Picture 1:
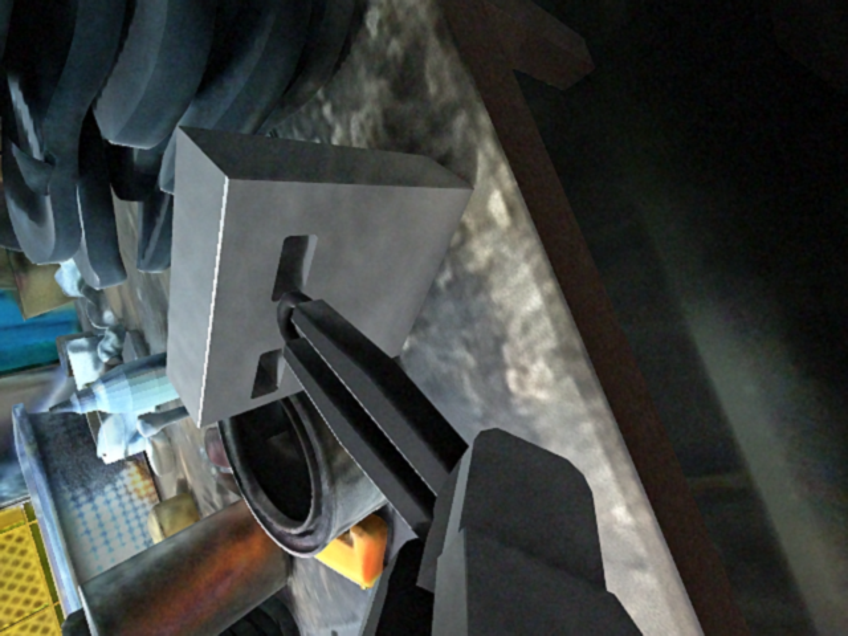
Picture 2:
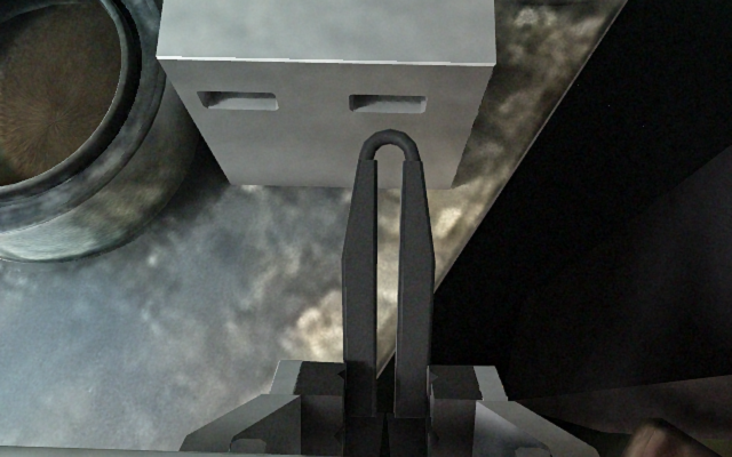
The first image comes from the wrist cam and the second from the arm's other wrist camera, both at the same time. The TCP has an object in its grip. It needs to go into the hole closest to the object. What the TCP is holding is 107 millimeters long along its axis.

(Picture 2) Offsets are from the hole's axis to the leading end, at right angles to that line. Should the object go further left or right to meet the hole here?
left

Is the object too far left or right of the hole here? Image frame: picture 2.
right

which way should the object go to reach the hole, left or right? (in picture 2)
left

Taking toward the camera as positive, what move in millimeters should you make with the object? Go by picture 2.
-11.4 mm
